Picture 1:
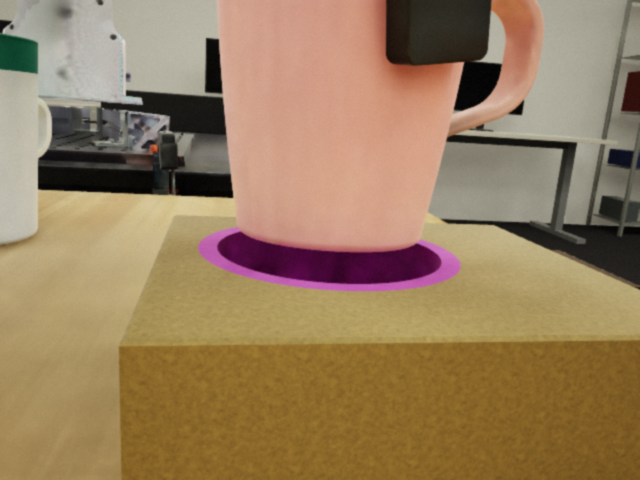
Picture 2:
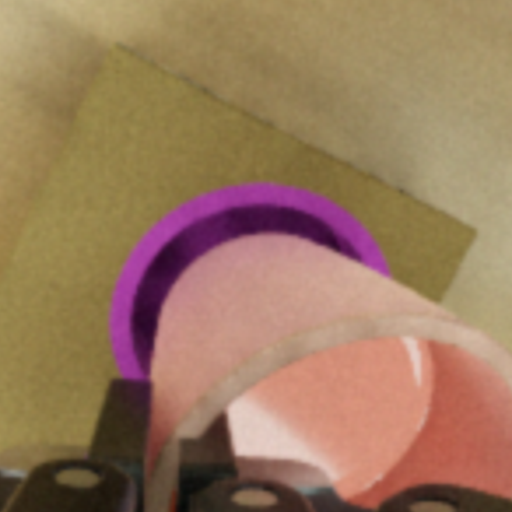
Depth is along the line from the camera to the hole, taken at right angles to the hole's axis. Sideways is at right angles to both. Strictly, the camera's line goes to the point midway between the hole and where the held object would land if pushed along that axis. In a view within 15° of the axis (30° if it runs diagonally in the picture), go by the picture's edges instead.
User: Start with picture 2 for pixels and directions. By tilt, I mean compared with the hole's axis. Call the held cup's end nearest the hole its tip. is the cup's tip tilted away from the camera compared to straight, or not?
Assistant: no
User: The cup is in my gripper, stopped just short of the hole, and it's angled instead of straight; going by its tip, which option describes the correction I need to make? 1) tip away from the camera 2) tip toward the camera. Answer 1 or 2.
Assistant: 1
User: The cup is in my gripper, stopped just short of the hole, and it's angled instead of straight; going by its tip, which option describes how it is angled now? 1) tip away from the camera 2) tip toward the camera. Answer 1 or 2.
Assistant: 2
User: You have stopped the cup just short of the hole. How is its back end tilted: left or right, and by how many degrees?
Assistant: Right, 2°
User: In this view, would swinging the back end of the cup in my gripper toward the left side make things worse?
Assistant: No
